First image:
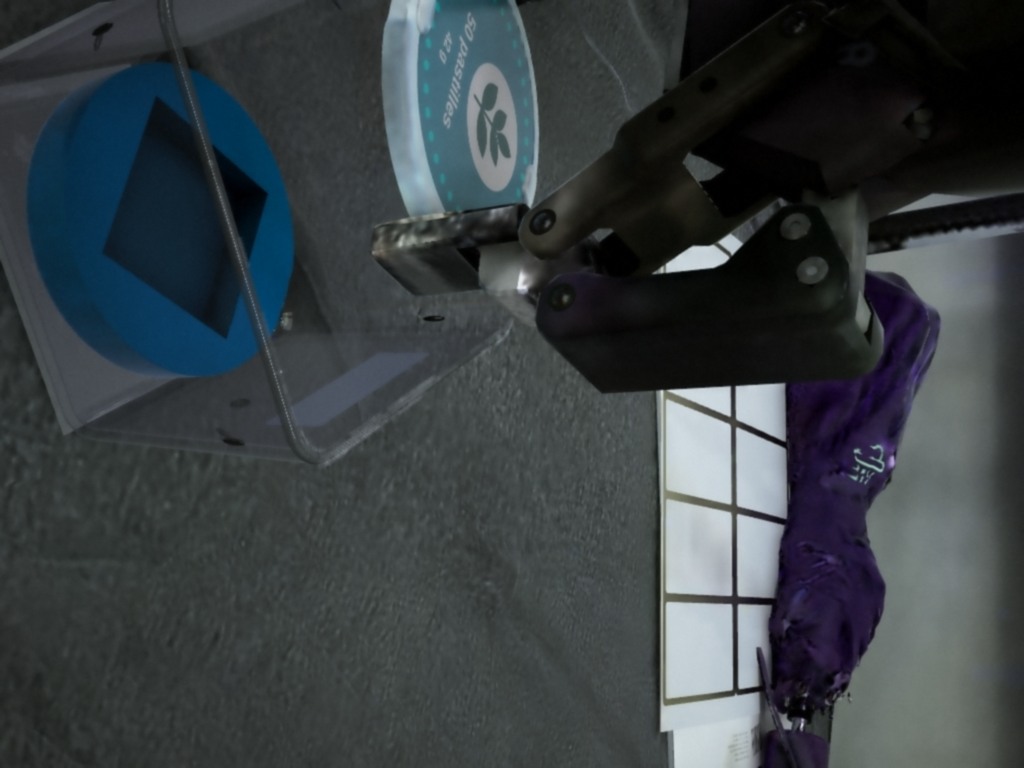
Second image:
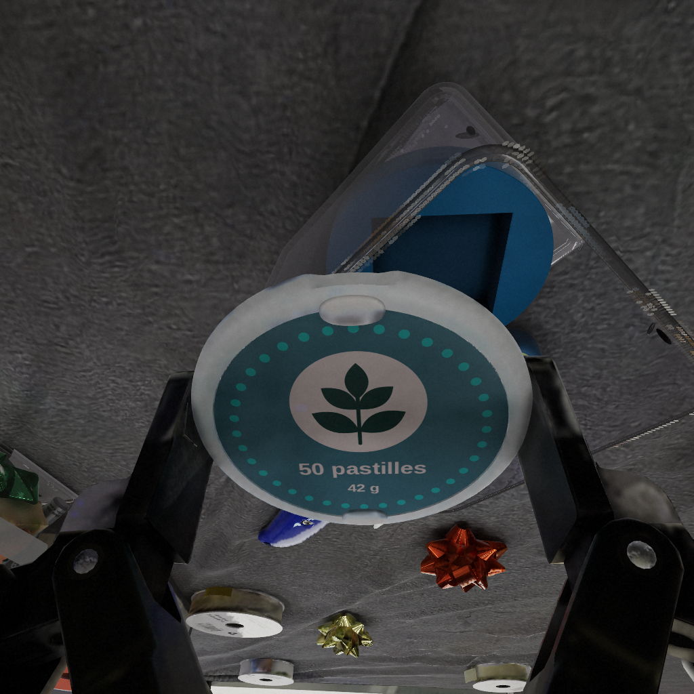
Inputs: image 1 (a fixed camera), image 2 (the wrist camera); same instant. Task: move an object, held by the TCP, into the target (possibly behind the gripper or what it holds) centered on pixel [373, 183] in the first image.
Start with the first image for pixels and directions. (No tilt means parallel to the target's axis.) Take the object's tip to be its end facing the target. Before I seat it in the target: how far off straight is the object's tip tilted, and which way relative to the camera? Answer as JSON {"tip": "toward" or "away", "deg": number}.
{"tip": "toward", "deg": 5}

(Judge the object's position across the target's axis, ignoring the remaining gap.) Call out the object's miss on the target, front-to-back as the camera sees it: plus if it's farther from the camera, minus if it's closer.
+24 mm

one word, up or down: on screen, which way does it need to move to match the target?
down

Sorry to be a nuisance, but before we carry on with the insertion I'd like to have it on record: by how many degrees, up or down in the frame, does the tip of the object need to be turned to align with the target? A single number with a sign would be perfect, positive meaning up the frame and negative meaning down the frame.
-6°
